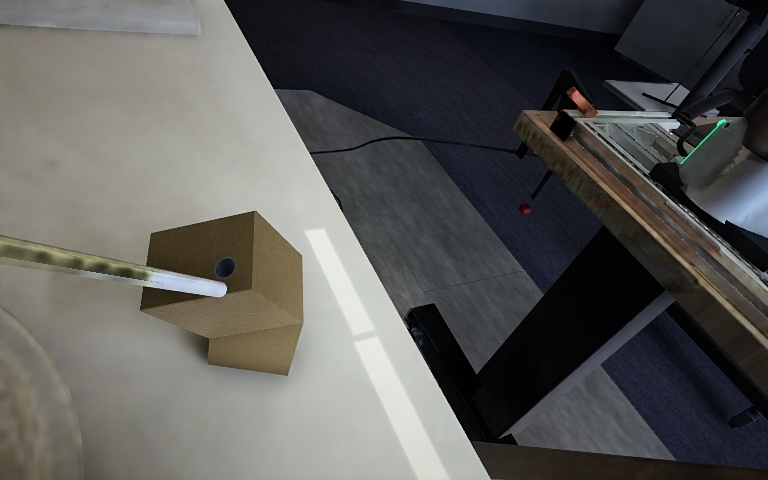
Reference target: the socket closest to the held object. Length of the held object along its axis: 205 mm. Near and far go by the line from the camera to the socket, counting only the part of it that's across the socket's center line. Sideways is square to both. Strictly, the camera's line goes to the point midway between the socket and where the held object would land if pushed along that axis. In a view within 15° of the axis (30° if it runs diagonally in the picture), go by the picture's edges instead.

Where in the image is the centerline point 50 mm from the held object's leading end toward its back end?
(58, 260)

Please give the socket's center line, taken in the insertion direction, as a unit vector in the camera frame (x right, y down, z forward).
[0.23, 0.41, 0.88]

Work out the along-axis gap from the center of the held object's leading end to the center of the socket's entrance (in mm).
3 mm

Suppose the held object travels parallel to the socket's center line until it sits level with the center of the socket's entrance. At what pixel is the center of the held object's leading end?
(225, 292)

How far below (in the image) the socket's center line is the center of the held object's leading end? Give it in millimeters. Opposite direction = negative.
6

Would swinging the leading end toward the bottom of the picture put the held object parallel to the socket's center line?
Yes

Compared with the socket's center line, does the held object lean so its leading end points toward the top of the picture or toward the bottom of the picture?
Up

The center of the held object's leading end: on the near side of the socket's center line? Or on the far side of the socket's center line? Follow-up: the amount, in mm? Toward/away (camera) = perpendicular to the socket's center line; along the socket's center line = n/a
Near side, 6 mm
